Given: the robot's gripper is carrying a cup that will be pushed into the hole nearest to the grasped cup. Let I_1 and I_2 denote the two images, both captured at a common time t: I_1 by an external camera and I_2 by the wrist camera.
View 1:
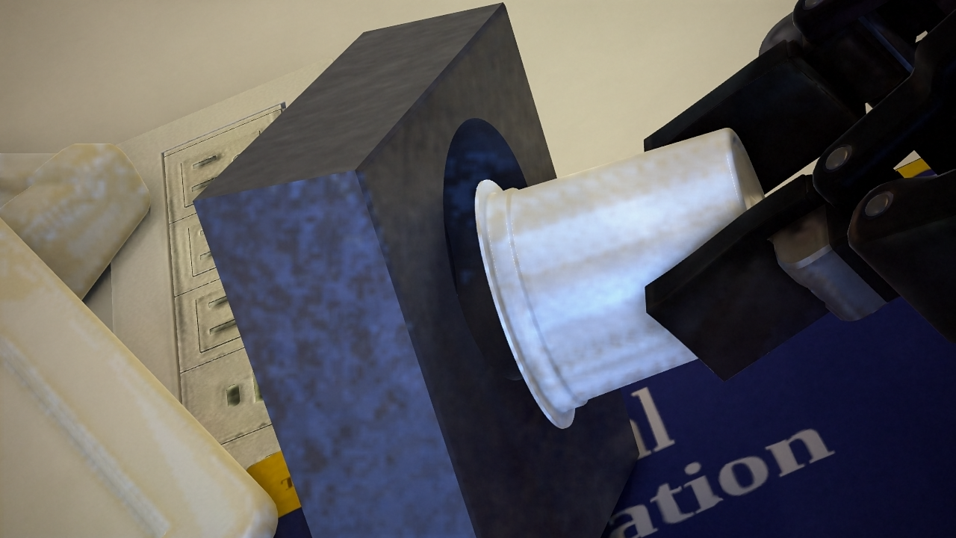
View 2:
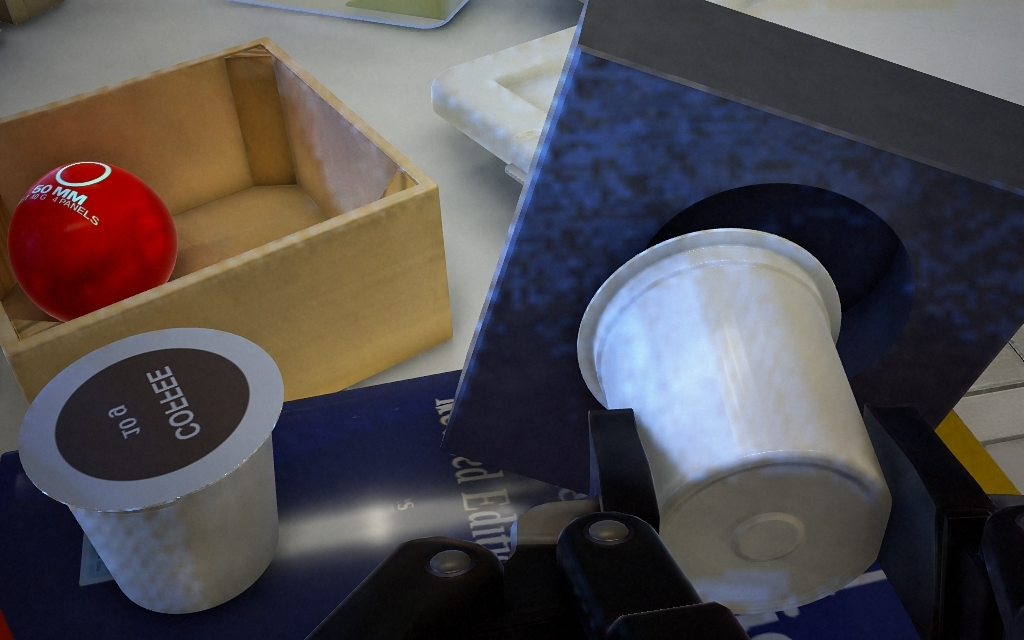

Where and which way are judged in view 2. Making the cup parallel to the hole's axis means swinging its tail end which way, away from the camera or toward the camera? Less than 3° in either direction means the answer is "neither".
neither
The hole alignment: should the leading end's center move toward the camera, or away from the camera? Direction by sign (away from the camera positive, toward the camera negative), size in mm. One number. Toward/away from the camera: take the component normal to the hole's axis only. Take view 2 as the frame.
-5
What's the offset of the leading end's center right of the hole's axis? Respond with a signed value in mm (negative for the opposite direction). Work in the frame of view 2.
-11
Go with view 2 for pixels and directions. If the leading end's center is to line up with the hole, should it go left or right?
Right
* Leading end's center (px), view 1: (524, 304)
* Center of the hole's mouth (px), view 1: (497, 248)
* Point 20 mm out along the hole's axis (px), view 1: (597, 231)
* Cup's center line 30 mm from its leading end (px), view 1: (676, 254)
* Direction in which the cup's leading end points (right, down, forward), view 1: [-0.92, 0.31, 0.23]
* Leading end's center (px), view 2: (707, 338)
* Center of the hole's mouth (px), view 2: (769, 299)
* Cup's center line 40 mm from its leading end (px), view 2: (757, 507)
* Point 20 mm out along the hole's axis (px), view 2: (771, 375)
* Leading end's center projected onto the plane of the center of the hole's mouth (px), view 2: (708, 319)
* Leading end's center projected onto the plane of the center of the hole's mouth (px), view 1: (498, 308)
